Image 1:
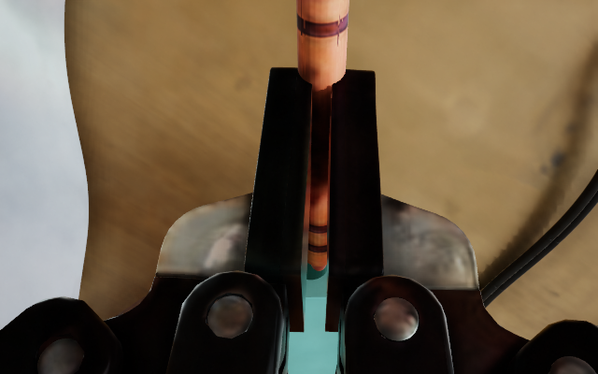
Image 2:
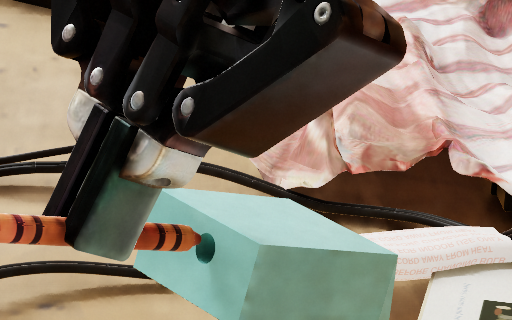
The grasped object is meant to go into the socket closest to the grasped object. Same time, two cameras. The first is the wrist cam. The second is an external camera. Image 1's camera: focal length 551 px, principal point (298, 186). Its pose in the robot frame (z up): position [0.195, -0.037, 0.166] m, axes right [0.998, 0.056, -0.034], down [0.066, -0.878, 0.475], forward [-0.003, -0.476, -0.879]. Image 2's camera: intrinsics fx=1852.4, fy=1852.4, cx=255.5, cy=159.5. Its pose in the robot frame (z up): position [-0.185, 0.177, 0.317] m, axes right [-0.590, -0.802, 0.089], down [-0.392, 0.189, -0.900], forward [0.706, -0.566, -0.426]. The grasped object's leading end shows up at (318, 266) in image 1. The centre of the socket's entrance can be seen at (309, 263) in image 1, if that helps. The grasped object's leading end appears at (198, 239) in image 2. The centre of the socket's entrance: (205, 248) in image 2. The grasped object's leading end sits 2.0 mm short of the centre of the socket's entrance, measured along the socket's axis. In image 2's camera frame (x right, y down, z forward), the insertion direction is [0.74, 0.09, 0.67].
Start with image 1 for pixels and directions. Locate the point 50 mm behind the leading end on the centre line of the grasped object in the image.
(320, 87)
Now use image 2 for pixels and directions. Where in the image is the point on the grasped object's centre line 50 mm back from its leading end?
(67, 231)
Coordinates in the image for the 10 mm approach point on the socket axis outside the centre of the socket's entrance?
(179, 246)
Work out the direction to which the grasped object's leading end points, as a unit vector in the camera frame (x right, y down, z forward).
[0.70, 0.07, 0.71]
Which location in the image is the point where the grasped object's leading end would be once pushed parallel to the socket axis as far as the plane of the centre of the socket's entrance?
(203, 239)
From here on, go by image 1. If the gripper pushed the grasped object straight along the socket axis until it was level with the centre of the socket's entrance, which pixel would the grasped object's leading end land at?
(318, 271)
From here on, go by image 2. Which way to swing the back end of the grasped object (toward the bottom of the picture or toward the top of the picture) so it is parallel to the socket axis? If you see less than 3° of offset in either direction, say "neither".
neither
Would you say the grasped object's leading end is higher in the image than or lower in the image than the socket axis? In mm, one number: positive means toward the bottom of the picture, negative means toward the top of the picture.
-2.6
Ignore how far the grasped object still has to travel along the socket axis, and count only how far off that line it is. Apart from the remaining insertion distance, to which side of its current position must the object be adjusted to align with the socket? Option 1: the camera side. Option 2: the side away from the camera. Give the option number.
1
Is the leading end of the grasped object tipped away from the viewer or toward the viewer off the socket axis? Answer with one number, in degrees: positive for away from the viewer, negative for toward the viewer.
3.4
